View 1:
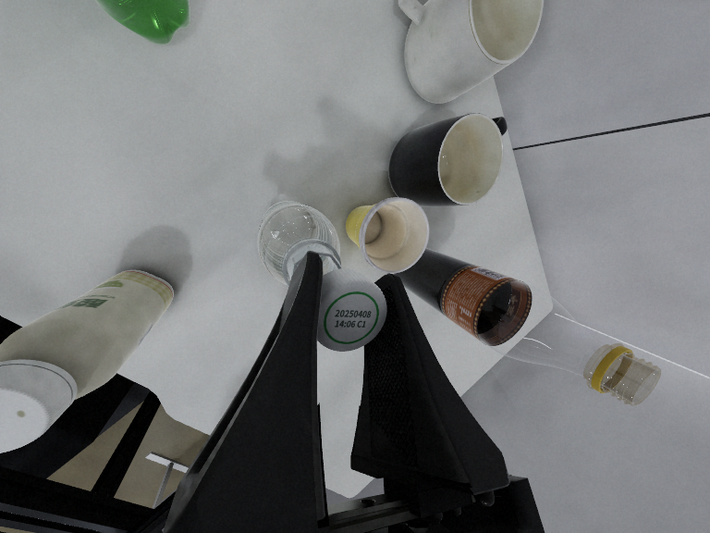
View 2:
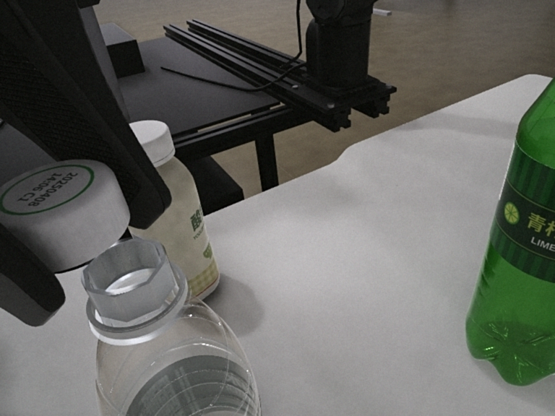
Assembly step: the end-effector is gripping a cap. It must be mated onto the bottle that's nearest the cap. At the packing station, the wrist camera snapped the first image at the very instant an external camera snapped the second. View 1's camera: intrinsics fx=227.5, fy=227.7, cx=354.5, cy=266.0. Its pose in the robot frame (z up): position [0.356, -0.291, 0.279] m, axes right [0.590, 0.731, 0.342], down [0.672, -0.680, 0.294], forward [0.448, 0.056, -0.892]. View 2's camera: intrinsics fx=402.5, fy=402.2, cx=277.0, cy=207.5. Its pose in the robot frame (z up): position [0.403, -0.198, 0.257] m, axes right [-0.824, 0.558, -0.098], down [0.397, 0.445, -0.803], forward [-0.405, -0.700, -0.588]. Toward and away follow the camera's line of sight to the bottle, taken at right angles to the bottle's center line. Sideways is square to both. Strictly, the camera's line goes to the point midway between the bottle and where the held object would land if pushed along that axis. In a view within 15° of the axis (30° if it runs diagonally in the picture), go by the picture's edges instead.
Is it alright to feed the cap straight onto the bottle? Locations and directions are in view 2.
Not yet. Move the cap 9 mm to the right and 1 mm further from the camera. Then guide it straight on.
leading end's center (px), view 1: [341, 302]
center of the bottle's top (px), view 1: [317, 276]
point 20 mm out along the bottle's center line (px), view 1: [327, 293]
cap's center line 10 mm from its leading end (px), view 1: [348, 313]
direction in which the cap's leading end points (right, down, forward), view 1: [-0.34, -0.30, 0.89]
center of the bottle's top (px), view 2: [123, 263]
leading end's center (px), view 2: [71, 232]
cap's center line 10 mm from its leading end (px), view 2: [55, 201]
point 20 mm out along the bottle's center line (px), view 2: [100, 210]
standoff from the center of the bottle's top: 18 mm
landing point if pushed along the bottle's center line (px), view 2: [95, 279]
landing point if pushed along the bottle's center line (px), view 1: [331, 286]
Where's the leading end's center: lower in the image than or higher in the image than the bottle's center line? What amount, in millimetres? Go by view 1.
lower, 6 mm
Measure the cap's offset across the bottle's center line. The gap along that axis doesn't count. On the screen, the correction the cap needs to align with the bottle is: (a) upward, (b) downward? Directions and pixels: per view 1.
(a) upward
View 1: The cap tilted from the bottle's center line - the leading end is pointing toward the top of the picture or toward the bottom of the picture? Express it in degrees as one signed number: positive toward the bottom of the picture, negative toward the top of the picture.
0
